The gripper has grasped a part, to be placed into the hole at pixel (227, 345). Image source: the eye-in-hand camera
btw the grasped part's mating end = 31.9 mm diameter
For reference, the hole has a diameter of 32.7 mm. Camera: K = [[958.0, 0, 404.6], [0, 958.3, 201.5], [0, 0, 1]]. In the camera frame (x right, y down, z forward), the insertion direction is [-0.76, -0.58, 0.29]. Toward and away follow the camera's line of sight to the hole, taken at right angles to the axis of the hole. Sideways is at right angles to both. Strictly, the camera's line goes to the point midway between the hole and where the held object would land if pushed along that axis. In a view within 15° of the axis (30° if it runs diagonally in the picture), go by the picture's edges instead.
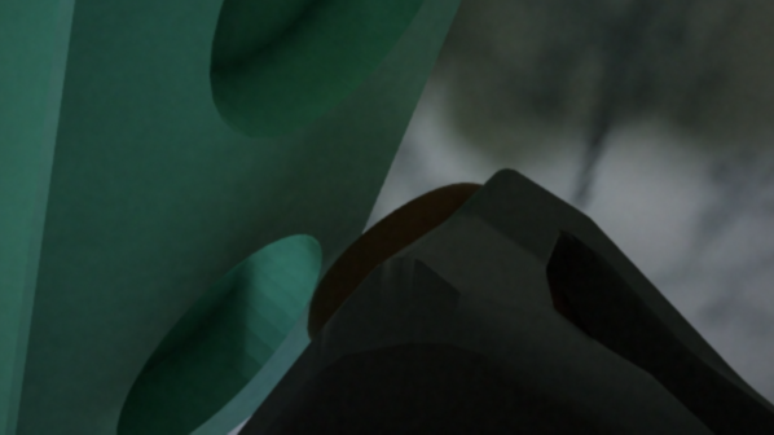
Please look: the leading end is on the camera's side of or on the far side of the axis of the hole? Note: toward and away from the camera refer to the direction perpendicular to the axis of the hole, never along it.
far side

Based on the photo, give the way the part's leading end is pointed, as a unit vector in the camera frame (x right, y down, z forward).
[-0.58, -0.71, 0.40]

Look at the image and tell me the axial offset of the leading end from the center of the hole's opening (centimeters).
0.65 cm

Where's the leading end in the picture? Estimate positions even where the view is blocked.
(400, 258)

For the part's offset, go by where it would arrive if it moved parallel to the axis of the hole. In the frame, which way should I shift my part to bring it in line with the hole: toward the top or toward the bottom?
bottom

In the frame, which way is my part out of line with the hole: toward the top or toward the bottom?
top

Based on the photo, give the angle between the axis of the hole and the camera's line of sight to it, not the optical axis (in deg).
70 degrees

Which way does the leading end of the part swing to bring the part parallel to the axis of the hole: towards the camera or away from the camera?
towards

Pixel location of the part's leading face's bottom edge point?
(307, 330)

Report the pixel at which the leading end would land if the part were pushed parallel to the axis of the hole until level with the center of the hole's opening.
(362, 228)
